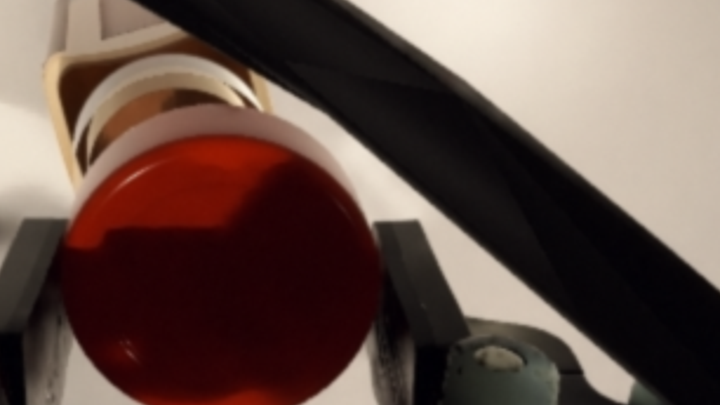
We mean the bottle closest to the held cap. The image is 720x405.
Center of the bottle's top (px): [178, 177]
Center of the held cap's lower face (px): [216, 246]
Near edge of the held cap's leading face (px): [184, 105]
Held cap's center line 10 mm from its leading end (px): [218, 275]
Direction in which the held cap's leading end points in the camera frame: [0.01, -0.37, 0.93]
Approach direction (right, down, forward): [-0.06, -0.36, 0.93]
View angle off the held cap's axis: 24°
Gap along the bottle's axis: 35.9 mm
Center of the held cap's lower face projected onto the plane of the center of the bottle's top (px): [196, 167]
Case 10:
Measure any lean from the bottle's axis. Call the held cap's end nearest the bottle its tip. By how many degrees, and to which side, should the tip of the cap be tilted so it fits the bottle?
5° to the left
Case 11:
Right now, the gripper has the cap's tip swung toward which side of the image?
Right
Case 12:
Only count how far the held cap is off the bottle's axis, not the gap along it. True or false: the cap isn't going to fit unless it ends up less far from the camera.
False
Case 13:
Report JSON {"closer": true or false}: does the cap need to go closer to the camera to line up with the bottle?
{"closer": false}
